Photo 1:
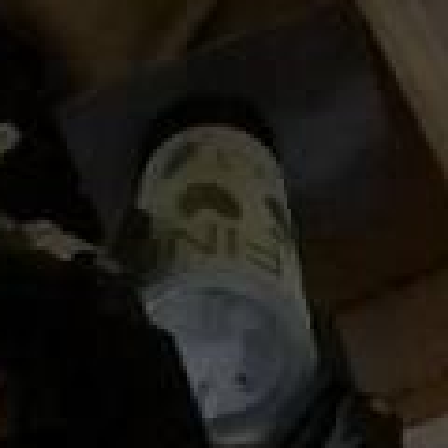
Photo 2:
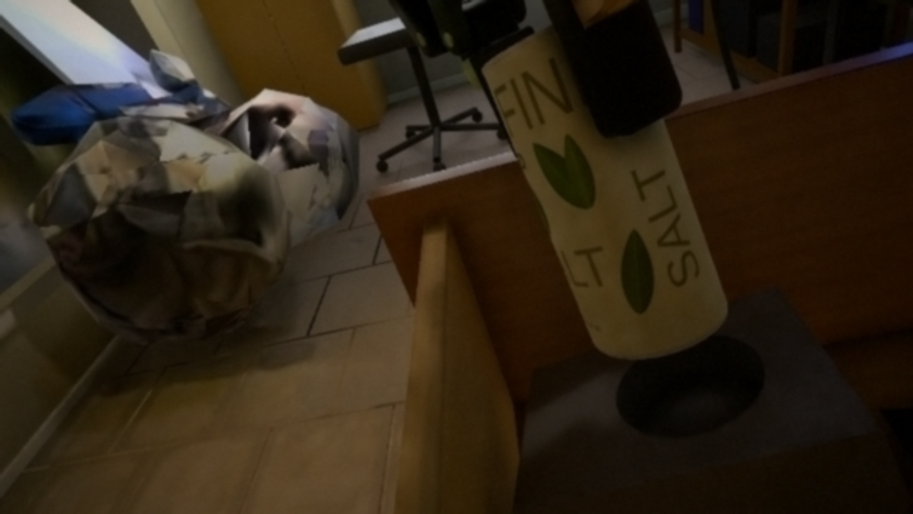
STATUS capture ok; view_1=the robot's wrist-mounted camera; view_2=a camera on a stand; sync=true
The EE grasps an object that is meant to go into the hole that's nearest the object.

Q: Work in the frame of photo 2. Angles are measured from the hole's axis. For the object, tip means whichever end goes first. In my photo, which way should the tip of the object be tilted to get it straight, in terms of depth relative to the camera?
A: Away from the camera

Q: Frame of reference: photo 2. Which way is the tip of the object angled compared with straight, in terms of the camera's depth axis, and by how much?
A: Toward the camera, 5.9°

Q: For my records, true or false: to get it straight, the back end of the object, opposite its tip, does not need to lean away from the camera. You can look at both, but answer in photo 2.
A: True

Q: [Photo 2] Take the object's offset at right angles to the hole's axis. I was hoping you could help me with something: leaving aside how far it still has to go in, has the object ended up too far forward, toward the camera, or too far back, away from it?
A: back

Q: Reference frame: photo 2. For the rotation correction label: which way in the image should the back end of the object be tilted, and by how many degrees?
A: Left, 6.5°

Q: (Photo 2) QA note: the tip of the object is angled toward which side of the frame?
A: Left

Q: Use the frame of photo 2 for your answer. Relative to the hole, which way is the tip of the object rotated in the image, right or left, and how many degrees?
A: Left, 6.5 degrees

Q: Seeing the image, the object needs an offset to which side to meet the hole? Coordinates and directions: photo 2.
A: The left

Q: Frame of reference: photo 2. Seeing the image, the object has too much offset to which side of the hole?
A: The right

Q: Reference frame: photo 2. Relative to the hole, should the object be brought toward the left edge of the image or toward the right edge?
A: It should be brought toward the left edge.
